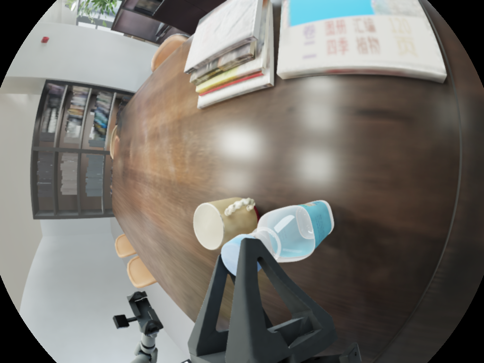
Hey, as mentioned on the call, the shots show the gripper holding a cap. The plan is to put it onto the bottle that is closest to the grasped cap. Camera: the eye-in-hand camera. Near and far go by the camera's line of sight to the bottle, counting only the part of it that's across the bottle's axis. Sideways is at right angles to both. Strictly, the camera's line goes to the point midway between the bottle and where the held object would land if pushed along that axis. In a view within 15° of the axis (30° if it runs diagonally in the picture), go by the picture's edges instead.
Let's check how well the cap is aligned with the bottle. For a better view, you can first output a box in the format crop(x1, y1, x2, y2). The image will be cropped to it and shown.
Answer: crop(200, 200, 300, 300)
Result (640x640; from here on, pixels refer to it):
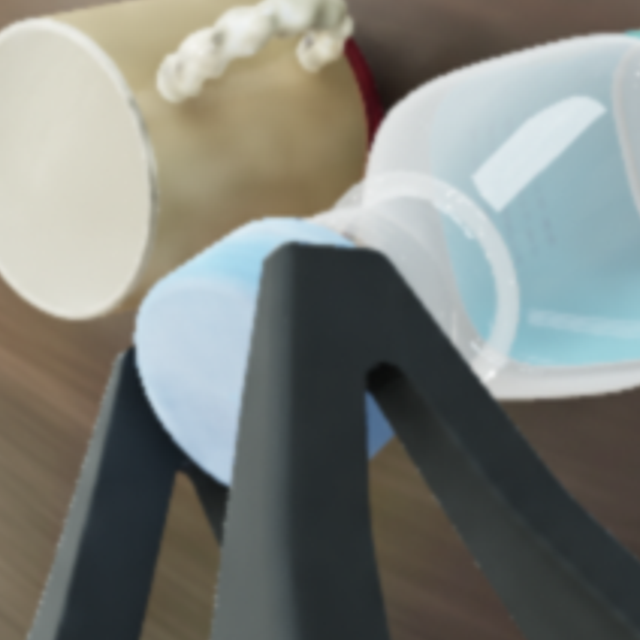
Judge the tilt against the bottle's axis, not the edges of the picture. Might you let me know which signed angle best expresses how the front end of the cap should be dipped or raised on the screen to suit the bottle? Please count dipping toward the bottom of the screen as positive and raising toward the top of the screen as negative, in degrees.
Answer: +12°
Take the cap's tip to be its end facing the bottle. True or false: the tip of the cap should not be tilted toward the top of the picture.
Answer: True
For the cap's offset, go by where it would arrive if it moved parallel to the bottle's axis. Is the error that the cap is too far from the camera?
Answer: No
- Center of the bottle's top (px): (334, 323)
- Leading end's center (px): (314, 332)
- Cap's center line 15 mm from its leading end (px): (237, 394)
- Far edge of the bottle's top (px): (264, 353)
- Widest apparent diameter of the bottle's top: 215 px
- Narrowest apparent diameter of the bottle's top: 162 px
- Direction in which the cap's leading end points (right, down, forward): [0.59, -0.18, 0.79]
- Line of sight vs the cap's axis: 47°
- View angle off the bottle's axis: 43°
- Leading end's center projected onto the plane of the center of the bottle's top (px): (339, 321)
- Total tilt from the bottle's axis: 12°
